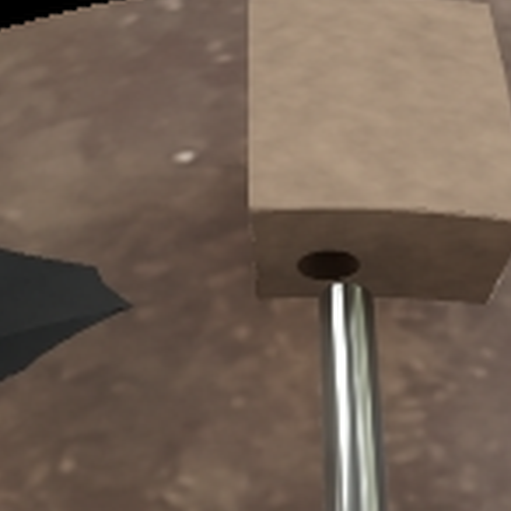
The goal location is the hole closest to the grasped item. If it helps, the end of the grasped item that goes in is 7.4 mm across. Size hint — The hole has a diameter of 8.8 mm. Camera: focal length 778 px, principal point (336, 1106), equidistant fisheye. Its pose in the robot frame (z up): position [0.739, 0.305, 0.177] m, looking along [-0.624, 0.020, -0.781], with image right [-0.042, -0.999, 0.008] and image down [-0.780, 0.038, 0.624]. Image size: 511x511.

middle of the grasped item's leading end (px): (345, 295)
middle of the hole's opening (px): (328, 265)
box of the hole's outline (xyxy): [296, 250, 360, 280]
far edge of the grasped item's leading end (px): (346, 312)
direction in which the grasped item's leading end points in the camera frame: [-0.03, -0.98, -0.19]
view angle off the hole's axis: 54°
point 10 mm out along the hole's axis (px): (330, 316)
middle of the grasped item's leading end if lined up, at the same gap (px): (330, 301)
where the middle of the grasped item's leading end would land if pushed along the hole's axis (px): (343, 259)
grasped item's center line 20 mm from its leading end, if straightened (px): (351, 407)
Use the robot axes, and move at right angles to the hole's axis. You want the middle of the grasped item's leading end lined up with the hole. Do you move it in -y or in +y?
+y
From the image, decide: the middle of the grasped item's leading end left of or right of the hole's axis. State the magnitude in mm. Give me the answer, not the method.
2.1 mm right
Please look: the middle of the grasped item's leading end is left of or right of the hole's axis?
right
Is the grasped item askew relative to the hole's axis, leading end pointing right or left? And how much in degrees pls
0°
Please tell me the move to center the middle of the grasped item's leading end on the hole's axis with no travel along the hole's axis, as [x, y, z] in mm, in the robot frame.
[-0.3, 2.1, -1.6]
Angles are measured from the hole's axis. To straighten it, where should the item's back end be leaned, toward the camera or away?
It should be leaned away from the camera.
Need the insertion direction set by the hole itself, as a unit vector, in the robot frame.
[0.98, -0.01, -0.21]
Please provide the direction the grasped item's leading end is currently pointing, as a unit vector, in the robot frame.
[0.89, -0.02, -0.46]
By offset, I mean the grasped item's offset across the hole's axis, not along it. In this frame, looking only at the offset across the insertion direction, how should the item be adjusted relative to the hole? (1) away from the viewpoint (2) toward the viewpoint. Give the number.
1
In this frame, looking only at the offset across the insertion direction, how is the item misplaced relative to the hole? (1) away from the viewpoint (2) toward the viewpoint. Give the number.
2
